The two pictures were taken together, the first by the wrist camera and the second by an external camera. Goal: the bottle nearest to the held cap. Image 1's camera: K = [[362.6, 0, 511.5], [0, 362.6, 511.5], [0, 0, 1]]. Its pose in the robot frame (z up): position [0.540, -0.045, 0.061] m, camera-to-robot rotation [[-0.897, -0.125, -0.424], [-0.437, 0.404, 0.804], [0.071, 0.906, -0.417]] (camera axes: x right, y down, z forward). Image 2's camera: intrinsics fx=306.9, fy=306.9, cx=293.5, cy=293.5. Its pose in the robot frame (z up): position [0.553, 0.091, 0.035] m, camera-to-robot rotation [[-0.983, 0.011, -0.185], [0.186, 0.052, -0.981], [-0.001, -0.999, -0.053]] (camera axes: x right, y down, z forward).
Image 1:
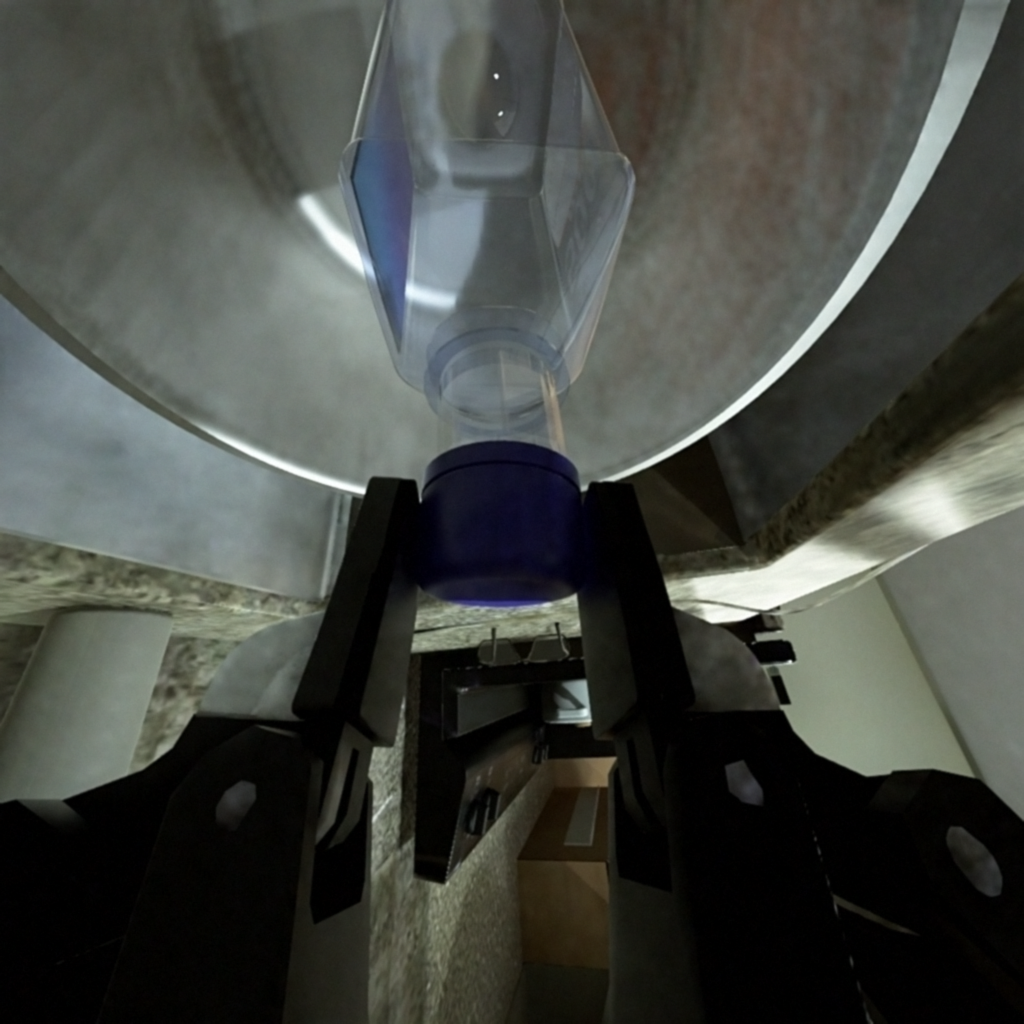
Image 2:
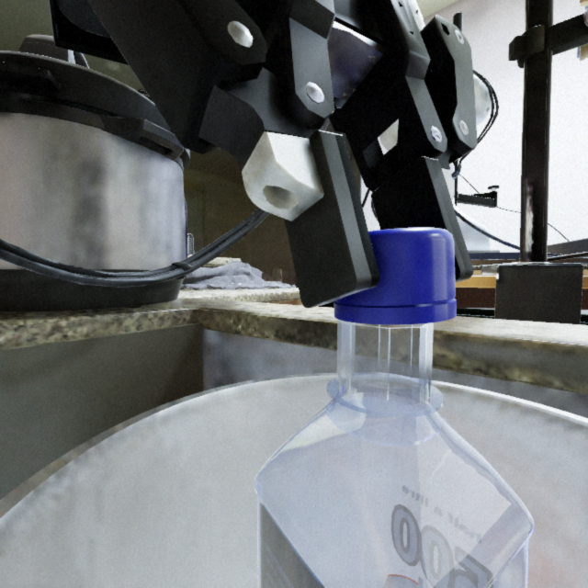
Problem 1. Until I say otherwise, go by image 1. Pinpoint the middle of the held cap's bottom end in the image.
(501, 487)
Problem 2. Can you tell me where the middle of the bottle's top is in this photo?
(503, 470)
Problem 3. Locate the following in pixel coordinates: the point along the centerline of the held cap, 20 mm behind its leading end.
(501, 583)
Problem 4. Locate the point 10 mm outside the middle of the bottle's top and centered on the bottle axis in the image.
(506, 515)
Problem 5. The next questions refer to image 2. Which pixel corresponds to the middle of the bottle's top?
(384, 320)
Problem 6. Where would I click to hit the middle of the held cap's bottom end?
(391, 314)
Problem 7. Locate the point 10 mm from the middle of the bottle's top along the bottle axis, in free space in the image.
(384, 285)
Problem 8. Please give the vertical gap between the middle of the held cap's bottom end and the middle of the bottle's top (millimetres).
2.2 mm
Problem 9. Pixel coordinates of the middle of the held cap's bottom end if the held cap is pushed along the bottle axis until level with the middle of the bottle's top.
(391, 322)
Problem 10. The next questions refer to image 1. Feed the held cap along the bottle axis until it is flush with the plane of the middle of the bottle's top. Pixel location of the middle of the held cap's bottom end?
(501, 477)
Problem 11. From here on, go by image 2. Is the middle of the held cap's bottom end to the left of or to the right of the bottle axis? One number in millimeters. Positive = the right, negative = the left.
2.1
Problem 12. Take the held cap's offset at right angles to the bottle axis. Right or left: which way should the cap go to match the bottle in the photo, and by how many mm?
Left, 2.1 mm
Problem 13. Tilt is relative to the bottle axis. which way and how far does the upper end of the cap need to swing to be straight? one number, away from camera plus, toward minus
+2.4°
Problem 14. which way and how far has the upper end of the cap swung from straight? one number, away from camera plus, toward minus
-2.4°
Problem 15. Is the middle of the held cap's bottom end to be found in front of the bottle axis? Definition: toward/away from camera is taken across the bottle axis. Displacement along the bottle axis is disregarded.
Yes
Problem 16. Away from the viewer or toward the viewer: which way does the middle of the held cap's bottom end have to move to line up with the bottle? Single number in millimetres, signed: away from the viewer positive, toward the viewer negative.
2.2
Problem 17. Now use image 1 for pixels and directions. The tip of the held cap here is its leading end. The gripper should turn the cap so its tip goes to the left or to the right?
So the tip goes to the left.
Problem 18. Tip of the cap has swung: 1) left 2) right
2
